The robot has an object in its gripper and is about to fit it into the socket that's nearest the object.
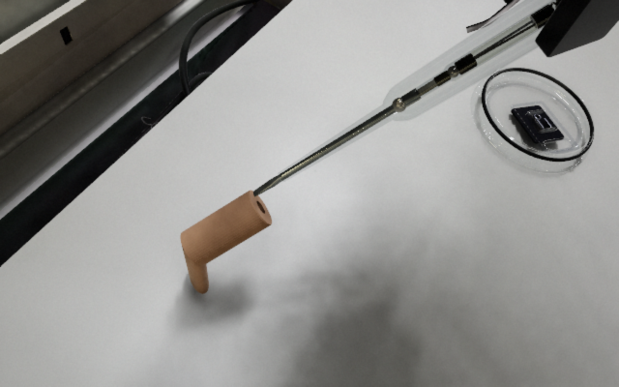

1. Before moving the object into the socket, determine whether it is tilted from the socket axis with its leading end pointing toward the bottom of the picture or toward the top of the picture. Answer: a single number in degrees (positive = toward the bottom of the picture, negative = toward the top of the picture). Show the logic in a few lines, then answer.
Leading end at (253, 194)
50 mm back along its center line: (361, 128)
If it were straight, that would be at (362, 127)
The difference has a component of 0.4 px toward the bottom of the picture
At about 2.69 px/mm, that's 0.4 / 2.69 = 0.1 mm
Its tail end leans asin(0.1 / 50) = 0° that way
So: 0
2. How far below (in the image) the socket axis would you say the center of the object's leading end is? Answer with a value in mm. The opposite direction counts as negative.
-6.0
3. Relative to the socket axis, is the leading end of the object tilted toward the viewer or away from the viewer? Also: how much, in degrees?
11 degrees away
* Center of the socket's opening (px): (260, 207)
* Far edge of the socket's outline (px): (262, 206)
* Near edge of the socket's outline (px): (259, 208)
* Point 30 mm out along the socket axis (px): (323, 169)
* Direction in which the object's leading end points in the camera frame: [-0.82, 0.48, 0.32]
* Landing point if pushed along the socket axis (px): (250, 196)
